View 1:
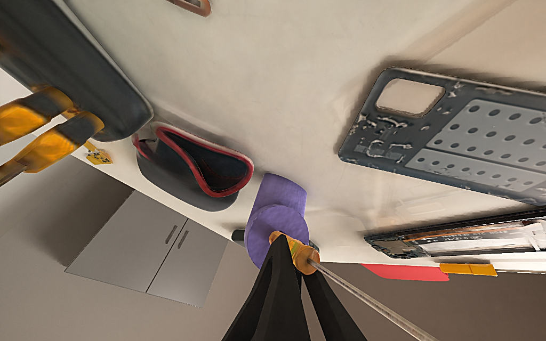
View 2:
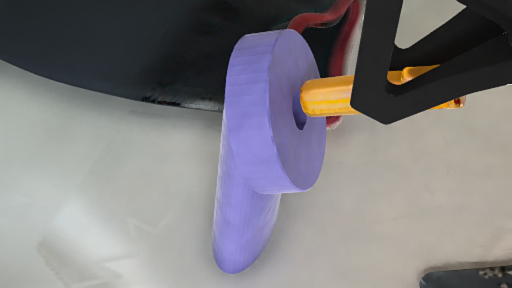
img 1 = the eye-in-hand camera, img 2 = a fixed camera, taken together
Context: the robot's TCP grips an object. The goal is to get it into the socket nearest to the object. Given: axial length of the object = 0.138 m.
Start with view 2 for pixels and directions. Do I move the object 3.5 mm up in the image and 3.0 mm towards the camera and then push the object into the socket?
No. That move goes the wrong way. Move the object 3.5 mm down in the image and 3.0 mm towards the camera. Then guide it straight in.
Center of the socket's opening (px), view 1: (280, 239)
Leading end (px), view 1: (275, 238)
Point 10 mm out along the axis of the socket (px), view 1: (284, 242)
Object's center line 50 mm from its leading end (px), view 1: (305, 258)
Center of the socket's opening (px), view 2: (299, 110)
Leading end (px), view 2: (303, 99)
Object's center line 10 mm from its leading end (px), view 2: (331, 96)
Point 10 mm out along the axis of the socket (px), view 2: (327, 107)
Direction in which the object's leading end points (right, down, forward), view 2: [-0.92, 0.07, 0.38]
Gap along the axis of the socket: 0.8 mm
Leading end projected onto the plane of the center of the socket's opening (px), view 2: (301, 99)
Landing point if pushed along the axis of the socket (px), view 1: (275, 238)
